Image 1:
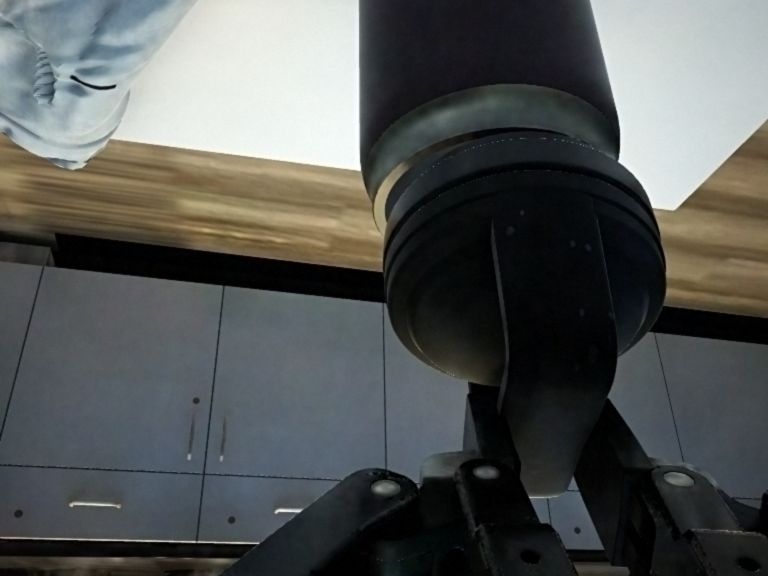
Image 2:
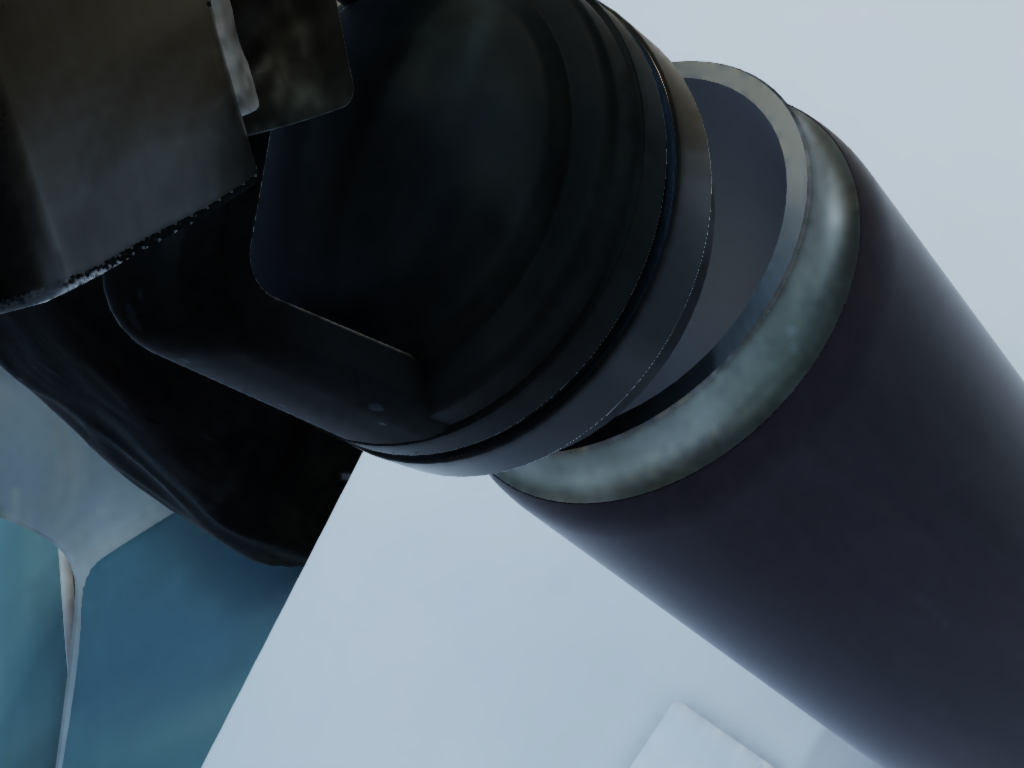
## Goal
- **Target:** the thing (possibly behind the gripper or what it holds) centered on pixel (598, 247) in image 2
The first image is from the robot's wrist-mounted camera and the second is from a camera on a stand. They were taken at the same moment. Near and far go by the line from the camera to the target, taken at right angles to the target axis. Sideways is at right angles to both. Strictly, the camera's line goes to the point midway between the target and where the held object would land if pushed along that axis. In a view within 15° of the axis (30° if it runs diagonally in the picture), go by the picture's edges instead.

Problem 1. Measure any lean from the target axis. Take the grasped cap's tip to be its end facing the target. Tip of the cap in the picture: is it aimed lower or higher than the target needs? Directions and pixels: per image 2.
higher
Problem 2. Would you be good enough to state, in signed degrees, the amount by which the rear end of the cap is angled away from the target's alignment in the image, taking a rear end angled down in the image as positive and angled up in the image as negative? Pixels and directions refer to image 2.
+8°
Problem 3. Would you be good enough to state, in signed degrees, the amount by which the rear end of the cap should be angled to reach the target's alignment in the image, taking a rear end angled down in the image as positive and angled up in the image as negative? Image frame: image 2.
-8°
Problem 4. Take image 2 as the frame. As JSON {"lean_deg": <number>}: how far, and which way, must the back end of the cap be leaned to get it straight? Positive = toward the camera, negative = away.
{"lean_deg": -11}
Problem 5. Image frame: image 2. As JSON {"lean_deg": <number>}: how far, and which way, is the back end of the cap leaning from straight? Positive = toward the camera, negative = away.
{"lean_deg": 11}
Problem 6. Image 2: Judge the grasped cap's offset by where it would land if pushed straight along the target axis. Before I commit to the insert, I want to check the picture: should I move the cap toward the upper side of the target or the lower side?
Move it toward the upper side in the picture.
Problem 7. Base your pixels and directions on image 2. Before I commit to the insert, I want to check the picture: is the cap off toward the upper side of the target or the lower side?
It's off toward the lower side in the picture.
